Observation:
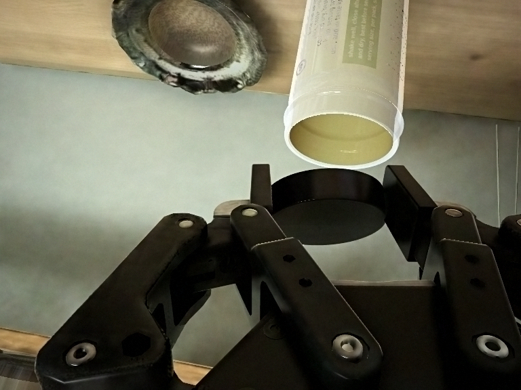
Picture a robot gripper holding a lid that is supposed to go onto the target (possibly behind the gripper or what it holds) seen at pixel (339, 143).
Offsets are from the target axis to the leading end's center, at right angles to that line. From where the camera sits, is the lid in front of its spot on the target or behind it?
behind
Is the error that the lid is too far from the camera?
Yes
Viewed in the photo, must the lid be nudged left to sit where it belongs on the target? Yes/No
No
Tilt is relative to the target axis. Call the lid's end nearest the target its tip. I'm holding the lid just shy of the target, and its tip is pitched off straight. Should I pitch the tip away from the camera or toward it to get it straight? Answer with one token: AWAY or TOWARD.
TOWARD
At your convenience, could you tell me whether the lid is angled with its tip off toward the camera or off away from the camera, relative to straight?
Away
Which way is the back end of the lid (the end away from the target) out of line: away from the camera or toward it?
Toward it
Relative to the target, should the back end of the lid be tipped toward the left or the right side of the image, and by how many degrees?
Toward the left side, 11 degrees
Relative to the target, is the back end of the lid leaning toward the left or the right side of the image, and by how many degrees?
Toward the right side, 11 degrees
